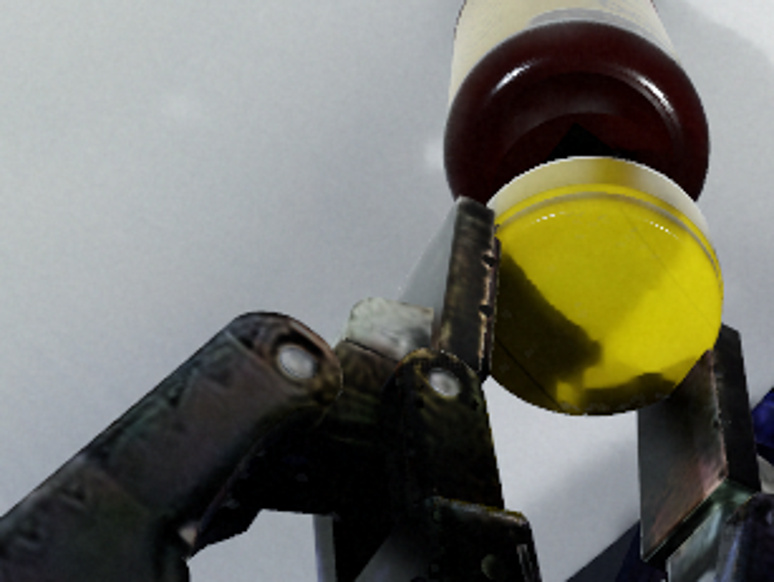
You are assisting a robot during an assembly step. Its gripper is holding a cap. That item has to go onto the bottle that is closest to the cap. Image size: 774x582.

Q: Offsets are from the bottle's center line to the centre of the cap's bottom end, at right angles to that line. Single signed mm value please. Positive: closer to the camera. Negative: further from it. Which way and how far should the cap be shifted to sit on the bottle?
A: 5
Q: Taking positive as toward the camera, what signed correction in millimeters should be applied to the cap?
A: +5 mm
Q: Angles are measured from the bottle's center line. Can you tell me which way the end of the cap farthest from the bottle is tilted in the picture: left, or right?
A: Left
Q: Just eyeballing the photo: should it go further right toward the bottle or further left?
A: It should go further right.
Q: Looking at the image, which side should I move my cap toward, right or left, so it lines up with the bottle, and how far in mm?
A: Right, 1 mm
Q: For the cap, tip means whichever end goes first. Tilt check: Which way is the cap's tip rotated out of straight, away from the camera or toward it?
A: The tip is rotated 7° toward the camera.
